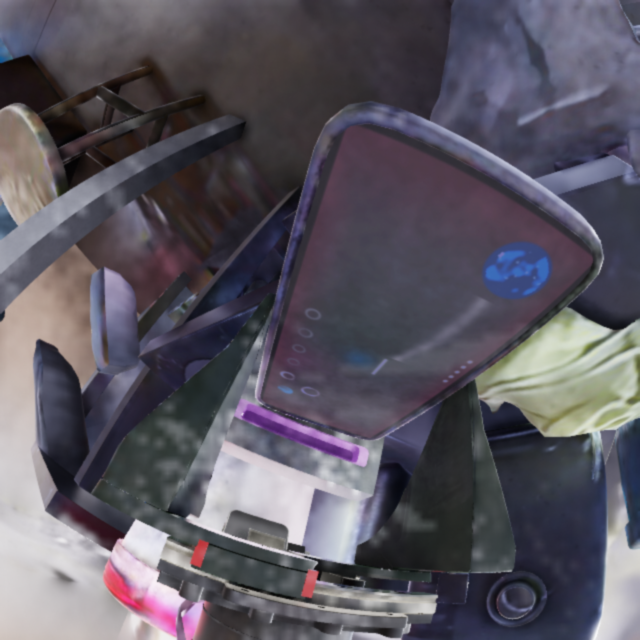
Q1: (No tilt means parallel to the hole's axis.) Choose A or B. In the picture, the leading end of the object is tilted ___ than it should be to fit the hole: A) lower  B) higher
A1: B
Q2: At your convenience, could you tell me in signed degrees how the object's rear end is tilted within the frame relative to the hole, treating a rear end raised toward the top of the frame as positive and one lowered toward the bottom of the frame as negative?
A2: -5.2°
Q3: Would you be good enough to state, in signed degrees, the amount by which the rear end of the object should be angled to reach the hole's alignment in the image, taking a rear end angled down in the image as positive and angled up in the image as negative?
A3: -5.2°
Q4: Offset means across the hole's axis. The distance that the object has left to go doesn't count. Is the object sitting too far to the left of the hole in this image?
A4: No
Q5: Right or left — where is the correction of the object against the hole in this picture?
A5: Left
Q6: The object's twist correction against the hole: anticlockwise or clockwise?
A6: The twist correction is clockwise.
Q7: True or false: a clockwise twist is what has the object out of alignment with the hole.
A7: False
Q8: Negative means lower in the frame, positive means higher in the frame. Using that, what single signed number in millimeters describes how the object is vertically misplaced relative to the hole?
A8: +7.2 mm
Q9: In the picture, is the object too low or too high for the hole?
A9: It's too high in the picture.
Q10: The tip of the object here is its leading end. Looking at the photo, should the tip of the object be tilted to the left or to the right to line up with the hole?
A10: To the left.
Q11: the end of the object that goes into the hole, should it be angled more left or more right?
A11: left
